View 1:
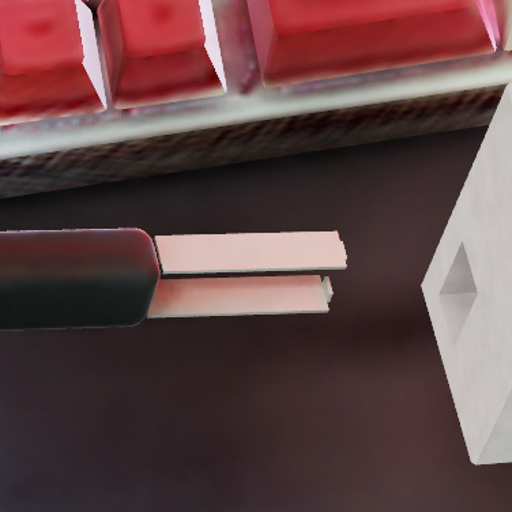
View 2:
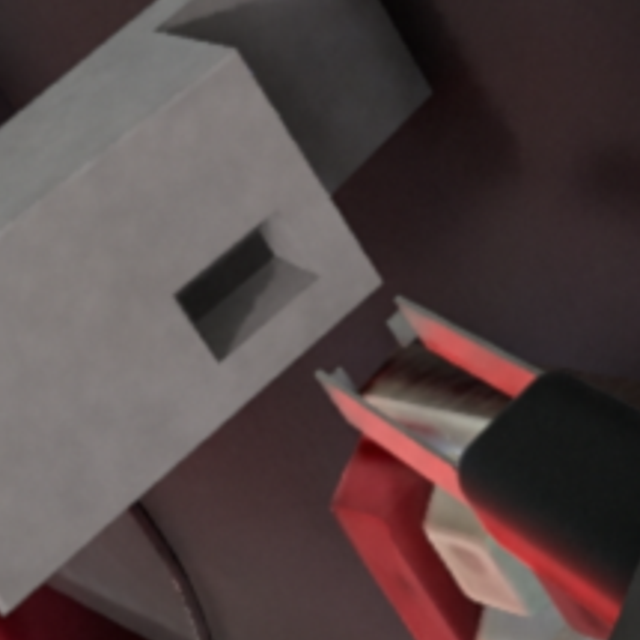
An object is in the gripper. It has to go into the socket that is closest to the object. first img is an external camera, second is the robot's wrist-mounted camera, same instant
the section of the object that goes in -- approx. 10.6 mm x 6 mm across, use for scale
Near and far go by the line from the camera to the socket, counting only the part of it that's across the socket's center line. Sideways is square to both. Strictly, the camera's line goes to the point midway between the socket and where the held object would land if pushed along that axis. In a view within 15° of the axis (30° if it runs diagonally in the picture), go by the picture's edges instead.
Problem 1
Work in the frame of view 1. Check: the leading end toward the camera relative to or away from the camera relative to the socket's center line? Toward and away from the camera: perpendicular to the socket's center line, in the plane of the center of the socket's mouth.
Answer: away

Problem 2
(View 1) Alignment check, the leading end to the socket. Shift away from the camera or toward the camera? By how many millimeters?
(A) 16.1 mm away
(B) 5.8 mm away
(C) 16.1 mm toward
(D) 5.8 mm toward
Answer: D

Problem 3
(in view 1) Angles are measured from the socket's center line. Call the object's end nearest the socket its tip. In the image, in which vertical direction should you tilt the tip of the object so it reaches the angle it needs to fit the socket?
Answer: Up

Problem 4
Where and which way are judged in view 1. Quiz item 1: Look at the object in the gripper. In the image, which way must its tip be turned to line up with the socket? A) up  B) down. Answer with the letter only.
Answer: A

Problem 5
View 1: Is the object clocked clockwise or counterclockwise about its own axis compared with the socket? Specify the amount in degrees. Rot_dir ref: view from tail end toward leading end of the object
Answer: counterclockwise, 2°

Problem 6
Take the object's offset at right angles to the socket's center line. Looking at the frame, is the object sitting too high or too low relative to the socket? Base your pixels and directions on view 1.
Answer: Too high

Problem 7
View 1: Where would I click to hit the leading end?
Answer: [336, 271]

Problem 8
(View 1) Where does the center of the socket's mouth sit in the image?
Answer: [458, 294]

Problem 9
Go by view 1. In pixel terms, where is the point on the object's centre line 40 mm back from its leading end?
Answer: [55, 279]

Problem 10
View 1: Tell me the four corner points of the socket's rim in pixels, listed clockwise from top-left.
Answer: [462, 240], [478, 293], [453, 348], [438, 295]

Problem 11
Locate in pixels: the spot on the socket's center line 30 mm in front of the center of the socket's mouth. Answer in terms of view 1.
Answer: [249, 308]

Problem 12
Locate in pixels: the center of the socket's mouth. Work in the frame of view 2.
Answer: [248, 285]

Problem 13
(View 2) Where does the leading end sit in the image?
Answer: [371, 356]

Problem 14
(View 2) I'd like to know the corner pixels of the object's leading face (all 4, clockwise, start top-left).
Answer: [312, 372], [396, 294], [428, 340], [346, 419]

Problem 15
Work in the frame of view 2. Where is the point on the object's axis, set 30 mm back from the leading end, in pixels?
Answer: [541, 461]

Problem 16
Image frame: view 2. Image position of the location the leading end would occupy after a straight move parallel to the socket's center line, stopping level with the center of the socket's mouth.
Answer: [301, 320]

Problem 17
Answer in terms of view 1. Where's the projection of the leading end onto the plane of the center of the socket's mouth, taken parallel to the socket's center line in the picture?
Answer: [441, 264]
